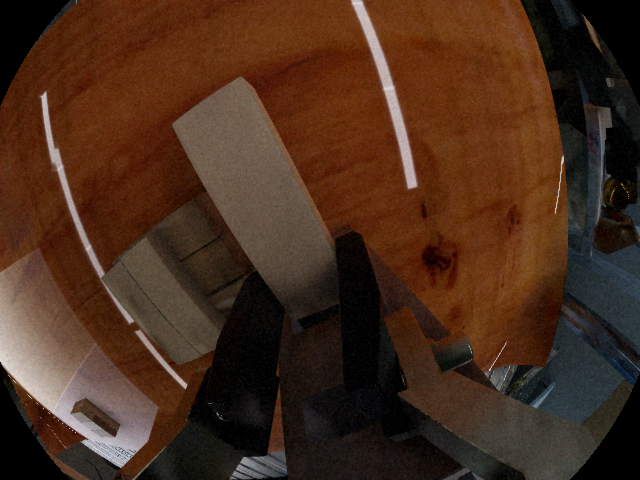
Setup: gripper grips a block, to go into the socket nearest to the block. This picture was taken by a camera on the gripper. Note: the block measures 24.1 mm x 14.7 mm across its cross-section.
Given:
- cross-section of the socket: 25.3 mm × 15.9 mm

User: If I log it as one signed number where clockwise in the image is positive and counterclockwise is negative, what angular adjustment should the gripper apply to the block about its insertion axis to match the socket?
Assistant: -8°

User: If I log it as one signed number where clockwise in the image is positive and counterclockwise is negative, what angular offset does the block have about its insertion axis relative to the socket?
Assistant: 8°

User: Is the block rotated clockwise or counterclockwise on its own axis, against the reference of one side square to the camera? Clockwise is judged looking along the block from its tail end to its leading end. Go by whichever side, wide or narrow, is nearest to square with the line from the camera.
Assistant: clockwise

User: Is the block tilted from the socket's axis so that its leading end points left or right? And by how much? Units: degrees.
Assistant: 1° right

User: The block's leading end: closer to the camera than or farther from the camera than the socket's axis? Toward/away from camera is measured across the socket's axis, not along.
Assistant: closer

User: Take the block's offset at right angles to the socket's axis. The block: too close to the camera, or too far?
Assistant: Too close
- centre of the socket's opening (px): (319, 309)
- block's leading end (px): (323, 297)
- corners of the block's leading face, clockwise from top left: (295, 297), (350, 274), (356, 297), (293, 322)
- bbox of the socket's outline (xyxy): [290, 285, 352, 335]
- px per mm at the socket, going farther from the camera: 1.5
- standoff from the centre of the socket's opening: 8.3 mm
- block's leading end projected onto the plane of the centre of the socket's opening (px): (332, 312)
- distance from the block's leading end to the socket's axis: 7.2 mm
